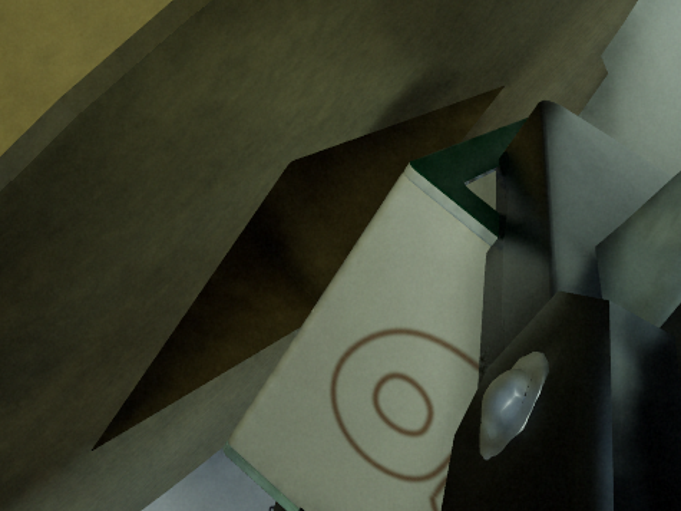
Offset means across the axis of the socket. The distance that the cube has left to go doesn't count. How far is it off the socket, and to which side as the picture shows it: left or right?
4.1 mm to the right
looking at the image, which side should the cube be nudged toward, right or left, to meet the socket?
left
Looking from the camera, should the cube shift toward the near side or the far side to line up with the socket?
Near side
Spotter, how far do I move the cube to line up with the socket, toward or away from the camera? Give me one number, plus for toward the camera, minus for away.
+2.9 mm
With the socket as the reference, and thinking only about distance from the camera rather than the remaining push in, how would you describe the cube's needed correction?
Closer to the camera
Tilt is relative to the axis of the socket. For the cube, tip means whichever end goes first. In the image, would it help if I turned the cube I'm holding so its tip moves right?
Yes
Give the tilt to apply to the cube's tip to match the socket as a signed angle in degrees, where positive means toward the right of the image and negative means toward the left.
+6°
